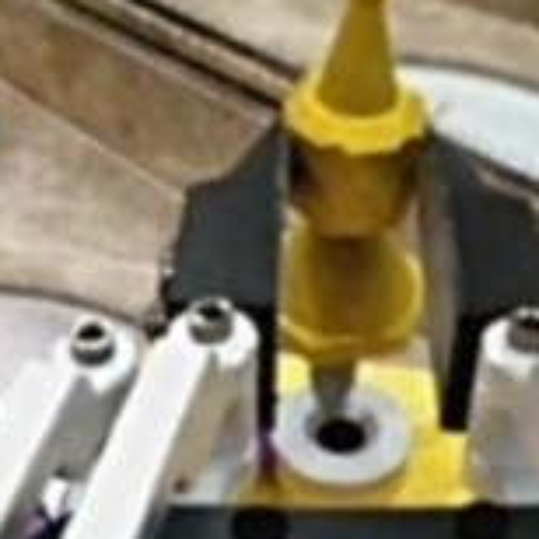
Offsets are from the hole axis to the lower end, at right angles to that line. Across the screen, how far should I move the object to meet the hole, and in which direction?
2.9 mm to the right

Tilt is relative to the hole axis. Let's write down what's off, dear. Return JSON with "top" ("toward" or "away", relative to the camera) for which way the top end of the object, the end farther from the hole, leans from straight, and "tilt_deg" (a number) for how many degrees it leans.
{"top": "toward", "tilt_deg": 4}
